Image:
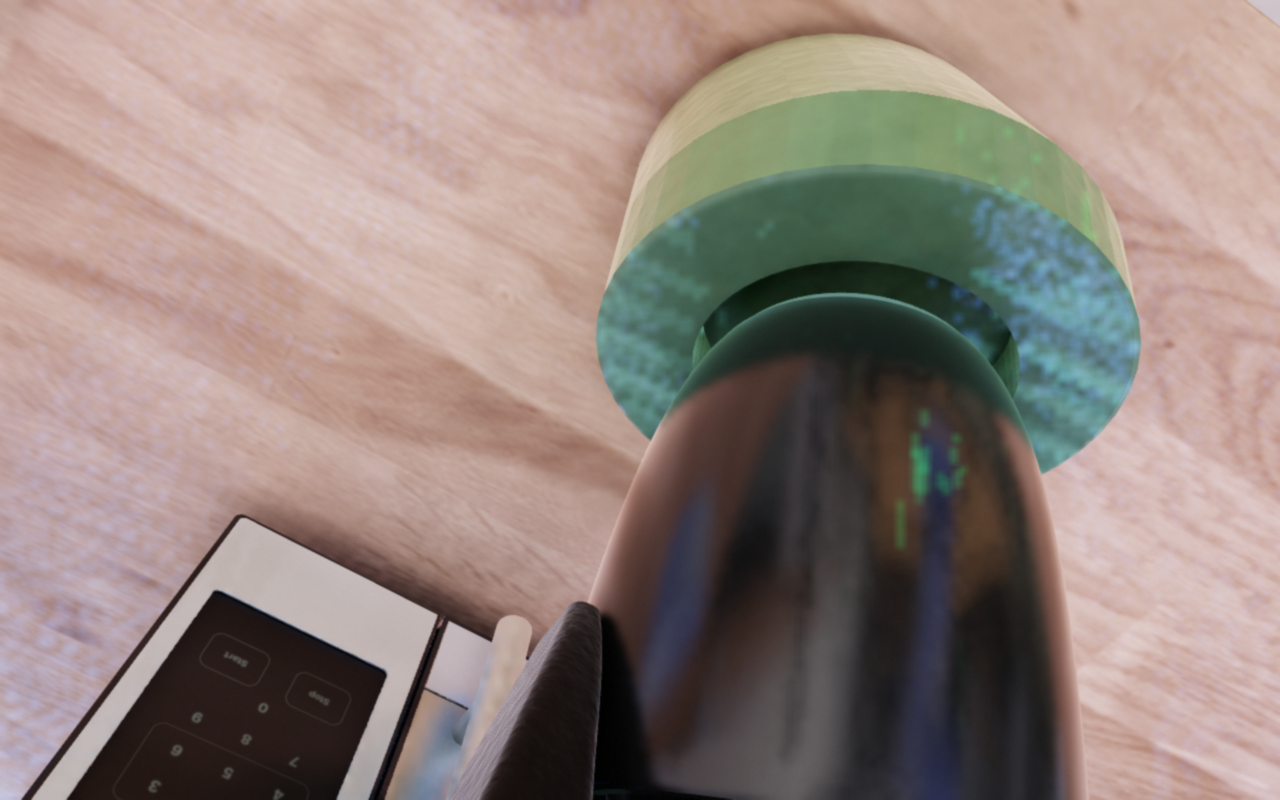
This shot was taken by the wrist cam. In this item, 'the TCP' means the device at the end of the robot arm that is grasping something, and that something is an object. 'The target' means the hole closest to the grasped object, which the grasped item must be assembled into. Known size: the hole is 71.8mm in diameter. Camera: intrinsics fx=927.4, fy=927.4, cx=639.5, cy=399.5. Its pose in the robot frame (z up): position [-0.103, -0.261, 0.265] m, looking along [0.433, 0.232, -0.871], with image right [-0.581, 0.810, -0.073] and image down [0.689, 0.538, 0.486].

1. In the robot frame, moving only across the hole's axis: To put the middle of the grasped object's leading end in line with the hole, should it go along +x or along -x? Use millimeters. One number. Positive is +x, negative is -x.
3.8
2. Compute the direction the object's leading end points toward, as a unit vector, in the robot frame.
[-0.41, -0.10, -0.91]
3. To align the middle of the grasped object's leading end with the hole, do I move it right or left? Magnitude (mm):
0.2 mm right
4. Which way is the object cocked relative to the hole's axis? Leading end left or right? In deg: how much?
3° right
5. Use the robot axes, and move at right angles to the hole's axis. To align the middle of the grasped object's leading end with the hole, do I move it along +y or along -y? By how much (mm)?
3.8 mm +y
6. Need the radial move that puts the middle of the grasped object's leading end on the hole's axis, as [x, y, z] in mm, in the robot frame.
[3.8, 3.8, -2.2]
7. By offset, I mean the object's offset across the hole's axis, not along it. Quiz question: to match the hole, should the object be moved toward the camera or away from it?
Away from it
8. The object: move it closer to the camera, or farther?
Farther
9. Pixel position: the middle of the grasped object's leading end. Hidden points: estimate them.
(848, 384)
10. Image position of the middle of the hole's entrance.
(849, 377)
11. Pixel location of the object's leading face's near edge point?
(852, 289)
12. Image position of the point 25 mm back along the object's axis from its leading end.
(837, 479)
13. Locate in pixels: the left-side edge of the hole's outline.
(693, 371)
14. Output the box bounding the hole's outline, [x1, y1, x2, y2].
[692, 261, 1019, 467]
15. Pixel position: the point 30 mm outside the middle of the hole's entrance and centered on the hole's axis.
(844, 488)
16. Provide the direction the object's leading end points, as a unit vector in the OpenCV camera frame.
[0.22, -0.78, 0.59]
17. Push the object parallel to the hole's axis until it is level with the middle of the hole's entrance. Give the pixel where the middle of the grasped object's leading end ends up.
(849, 361)
